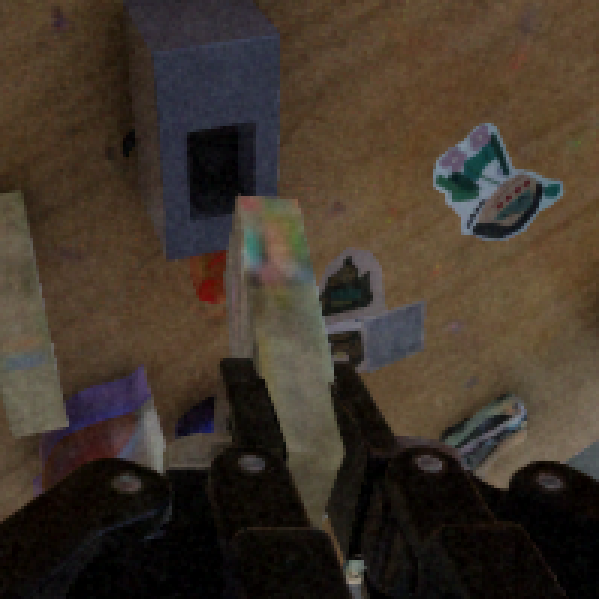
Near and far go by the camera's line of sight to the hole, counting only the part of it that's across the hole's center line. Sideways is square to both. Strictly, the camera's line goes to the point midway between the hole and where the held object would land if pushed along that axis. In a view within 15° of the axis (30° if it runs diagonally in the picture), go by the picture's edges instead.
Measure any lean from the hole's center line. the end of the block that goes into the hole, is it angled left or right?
right
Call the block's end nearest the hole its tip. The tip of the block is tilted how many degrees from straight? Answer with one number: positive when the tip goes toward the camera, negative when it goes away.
-6.0°
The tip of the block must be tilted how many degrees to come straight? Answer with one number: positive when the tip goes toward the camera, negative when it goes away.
+6.0°
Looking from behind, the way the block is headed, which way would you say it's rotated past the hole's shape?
Clockwise.
